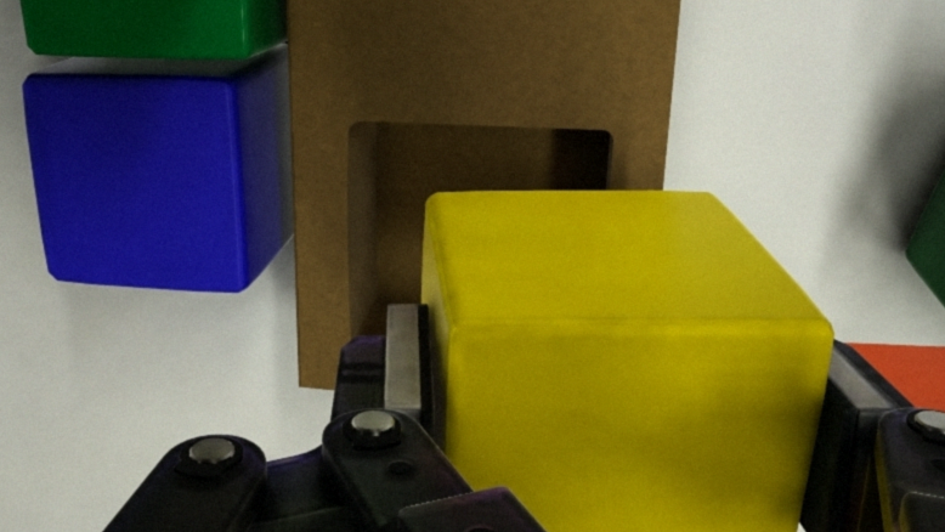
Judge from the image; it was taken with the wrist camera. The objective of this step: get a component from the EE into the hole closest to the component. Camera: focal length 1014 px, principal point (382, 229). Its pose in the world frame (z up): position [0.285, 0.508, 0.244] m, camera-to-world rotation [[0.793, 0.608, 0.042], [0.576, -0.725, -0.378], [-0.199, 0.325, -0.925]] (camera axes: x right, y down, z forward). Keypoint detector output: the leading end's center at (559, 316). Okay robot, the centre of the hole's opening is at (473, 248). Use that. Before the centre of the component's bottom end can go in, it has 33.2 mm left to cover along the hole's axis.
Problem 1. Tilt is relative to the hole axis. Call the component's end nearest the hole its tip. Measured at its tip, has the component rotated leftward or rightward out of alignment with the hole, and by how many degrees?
Leftward, 12°
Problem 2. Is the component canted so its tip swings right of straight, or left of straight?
Left
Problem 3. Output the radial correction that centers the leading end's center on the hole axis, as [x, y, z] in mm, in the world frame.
[-15.3, -11.9, 0.0]
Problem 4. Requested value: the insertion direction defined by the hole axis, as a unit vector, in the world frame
[0.00, 0.00, -1.00]
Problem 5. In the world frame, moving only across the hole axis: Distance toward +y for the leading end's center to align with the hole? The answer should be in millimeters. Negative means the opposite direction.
-11.9
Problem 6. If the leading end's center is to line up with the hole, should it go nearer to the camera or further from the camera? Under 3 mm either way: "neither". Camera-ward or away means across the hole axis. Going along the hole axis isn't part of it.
further
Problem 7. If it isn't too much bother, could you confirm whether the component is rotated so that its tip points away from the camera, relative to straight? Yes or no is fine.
No
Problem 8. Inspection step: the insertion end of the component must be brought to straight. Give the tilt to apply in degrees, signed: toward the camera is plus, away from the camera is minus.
-2°
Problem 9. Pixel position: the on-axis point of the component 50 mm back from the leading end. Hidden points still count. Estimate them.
(616, 489)
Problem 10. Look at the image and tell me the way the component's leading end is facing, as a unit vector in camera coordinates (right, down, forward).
[0.01, -0.39, 0.92]
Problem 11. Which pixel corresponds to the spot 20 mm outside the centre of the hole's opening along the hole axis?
(461, 283)
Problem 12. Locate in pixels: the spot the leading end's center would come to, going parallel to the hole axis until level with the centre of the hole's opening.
(565, 252)
